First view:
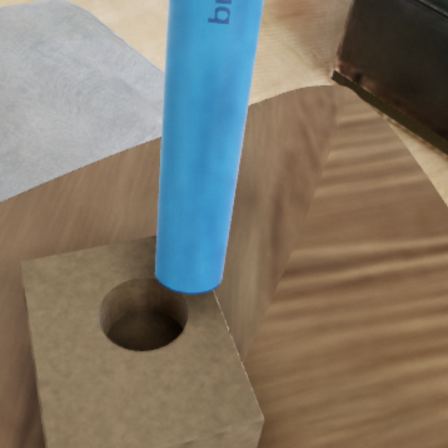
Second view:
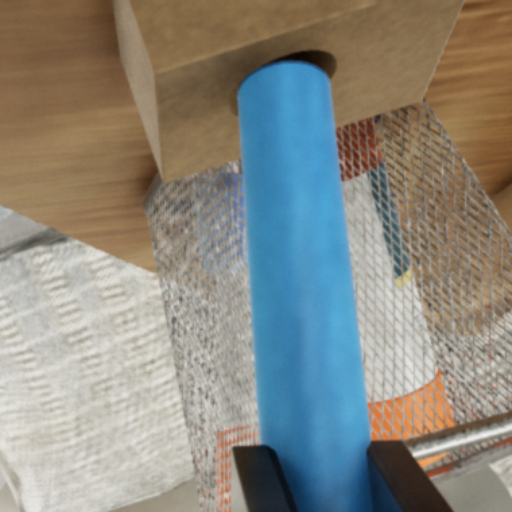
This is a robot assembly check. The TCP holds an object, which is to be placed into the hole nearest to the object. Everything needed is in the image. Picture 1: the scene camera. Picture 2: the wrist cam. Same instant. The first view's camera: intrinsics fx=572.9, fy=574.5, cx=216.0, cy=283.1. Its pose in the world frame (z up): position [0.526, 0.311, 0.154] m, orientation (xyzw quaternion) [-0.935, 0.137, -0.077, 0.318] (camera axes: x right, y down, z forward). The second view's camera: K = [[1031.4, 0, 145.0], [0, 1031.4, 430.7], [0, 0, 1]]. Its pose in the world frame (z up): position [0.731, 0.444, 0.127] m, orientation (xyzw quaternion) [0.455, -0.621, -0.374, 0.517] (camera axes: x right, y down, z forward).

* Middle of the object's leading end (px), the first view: (188, 274)
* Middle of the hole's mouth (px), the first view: (143, 312)
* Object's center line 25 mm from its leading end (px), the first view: (197, 184)
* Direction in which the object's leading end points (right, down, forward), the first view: [-0.11, 0.82, 0.57]
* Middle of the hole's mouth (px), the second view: (281, 85)
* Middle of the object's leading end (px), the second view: (283, 90)
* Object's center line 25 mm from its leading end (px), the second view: (294, 209)
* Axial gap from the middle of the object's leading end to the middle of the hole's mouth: 7 mm
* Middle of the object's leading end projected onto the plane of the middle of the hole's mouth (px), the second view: (270, 56)
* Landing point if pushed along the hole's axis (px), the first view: (188, 292)

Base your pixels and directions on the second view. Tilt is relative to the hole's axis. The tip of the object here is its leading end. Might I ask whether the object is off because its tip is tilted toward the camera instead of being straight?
No

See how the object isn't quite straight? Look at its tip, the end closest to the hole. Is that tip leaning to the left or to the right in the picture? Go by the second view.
Right

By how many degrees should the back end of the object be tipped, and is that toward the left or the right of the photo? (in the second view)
13°, toward the right.

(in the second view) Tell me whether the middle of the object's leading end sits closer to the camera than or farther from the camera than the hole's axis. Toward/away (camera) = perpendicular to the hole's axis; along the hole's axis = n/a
Closer

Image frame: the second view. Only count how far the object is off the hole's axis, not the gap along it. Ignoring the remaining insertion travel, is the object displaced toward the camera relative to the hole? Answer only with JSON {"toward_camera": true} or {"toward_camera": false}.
{"toward_camera": true}

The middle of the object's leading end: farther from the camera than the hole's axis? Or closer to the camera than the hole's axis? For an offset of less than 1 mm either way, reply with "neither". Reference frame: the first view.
Farther

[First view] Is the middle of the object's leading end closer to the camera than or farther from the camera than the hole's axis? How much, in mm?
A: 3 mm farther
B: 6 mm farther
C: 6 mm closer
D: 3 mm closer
B
